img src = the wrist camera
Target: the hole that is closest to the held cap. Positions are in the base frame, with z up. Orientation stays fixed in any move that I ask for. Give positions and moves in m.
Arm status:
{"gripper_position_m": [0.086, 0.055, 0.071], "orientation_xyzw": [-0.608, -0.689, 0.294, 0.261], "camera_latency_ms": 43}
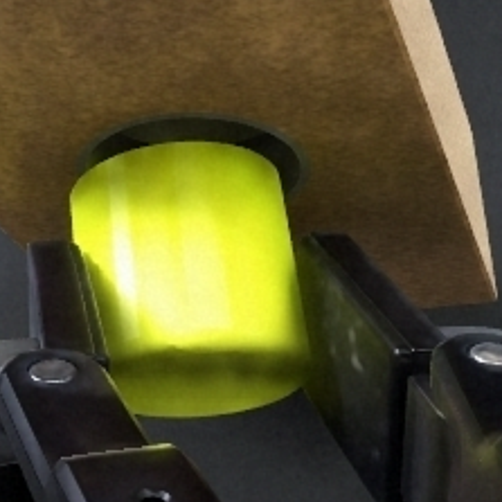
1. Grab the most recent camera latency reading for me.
43 ms
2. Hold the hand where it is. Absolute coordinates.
[0.086, 0.055, 0.071]
